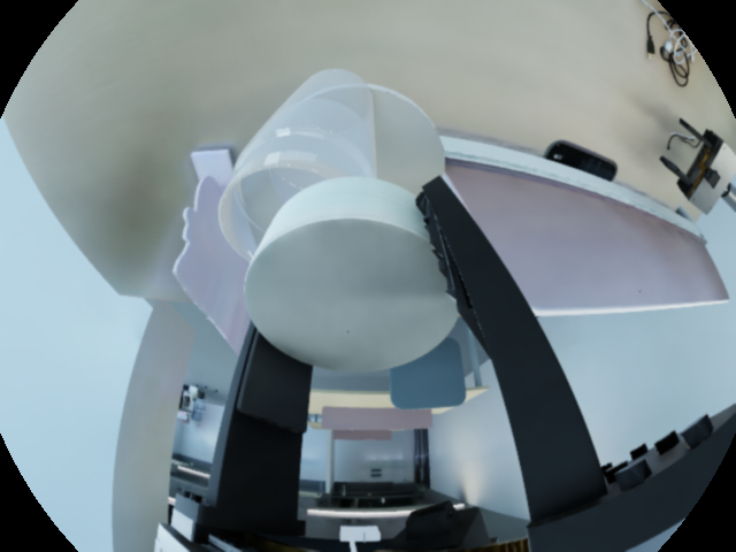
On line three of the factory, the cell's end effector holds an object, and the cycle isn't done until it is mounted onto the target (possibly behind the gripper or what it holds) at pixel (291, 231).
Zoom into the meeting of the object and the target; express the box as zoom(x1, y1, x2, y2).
zoom(90, 0, 540, 450)
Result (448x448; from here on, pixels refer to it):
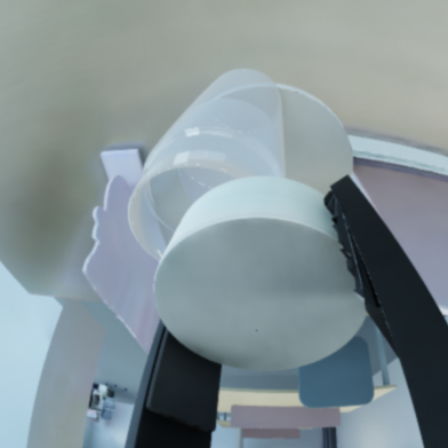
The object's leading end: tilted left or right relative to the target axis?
Right
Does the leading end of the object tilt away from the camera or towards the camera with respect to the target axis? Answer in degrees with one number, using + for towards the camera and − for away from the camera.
-13
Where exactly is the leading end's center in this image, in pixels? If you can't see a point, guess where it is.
(264, 263)
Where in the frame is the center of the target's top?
(200, 230)
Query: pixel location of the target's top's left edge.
(128, 222)
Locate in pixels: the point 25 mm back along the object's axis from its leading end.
(262, 312)
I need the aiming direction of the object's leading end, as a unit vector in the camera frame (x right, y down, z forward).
[-0.01, -0.65, 0.76]
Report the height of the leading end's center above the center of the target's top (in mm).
14 mm
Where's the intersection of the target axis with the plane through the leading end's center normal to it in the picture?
(193, 257)
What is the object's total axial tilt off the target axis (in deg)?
13°
